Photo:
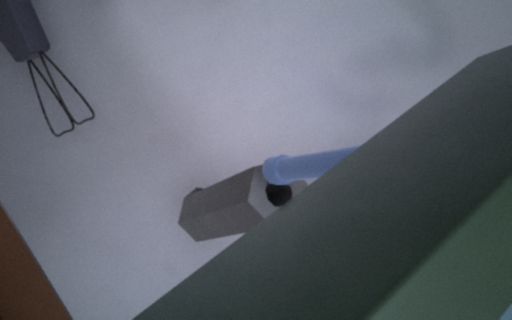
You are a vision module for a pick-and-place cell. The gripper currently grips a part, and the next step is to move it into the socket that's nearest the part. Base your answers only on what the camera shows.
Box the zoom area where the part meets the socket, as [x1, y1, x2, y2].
[200, 90, 360, 250]
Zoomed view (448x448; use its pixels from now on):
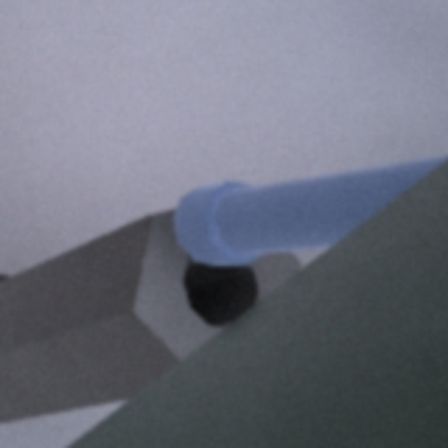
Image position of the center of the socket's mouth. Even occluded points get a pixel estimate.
(220, 286)
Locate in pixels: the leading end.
(205, 226)
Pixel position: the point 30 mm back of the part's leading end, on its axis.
(365, 207)
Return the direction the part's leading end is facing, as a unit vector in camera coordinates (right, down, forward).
[-0.36, 0.07, 0.93]
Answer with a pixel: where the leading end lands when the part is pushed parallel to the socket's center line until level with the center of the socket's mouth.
(185, 234)
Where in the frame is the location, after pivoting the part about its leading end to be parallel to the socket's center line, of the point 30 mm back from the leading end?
(387, 153)
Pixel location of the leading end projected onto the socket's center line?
(241, 280)
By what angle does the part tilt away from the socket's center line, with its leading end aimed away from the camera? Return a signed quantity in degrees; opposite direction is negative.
6
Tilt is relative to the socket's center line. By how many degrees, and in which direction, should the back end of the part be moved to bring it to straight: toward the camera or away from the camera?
6°, away from the camera
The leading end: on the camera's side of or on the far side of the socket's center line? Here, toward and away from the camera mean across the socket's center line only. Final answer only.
Camera's side
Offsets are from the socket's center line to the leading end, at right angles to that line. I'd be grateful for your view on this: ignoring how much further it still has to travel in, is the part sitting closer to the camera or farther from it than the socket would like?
closer
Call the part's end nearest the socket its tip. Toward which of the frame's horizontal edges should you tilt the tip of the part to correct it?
Toward the bottom edge
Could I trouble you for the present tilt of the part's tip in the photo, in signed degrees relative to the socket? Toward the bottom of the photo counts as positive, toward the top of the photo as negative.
-6°
